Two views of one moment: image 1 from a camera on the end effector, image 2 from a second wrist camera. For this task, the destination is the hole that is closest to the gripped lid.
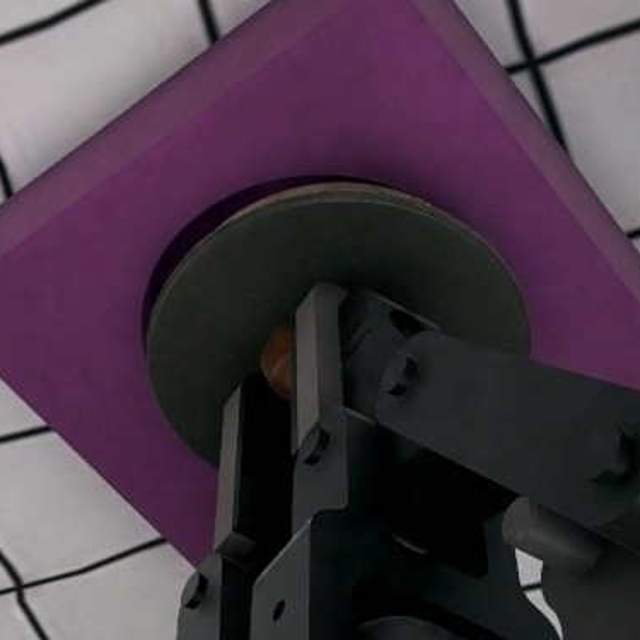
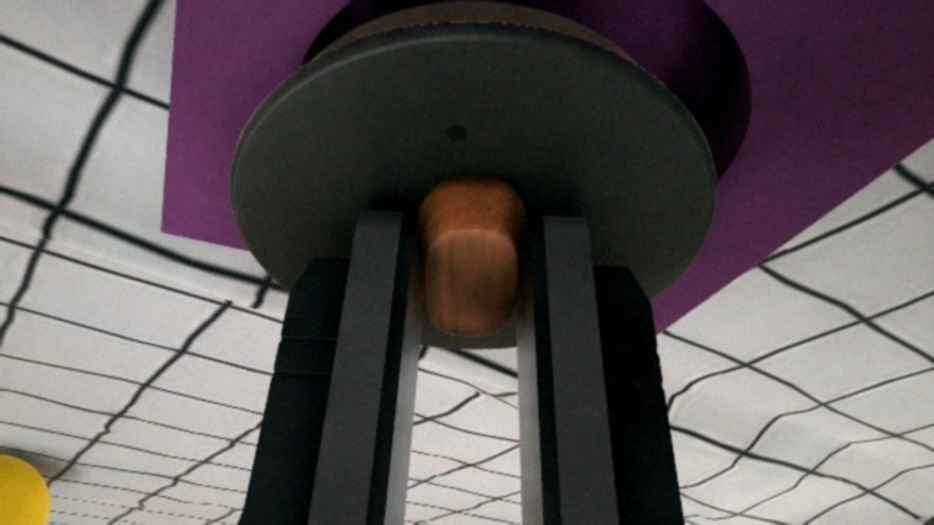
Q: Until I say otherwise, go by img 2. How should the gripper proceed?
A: Tilt the gripped lid's rear end 4° further from the camera, pivoting on its leading end. Shift the gripped lid 6 mm to the right and 1 mm nearer to the camera. Then guide it straight in.
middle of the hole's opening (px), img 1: (320, 337)
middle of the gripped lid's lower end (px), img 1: (333, 319)
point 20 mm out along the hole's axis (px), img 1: (317, 407)
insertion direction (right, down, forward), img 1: [0.12, -0.57, 0.81]
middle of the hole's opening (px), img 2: (517, 143)
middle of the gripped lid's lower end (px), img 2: (473, 166)
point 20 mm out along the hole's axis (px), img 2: (519, 266)
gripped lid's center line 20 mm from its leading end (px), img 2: (470, 286)
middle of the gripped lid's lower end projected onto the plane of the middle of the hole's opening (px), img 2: (473, 148)
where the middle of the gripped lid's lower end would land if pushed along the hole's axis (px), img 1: (334, 309)
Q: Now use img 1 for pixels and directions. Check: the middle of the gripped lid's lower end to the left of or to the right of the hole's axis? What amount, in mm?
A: right, 2 mm
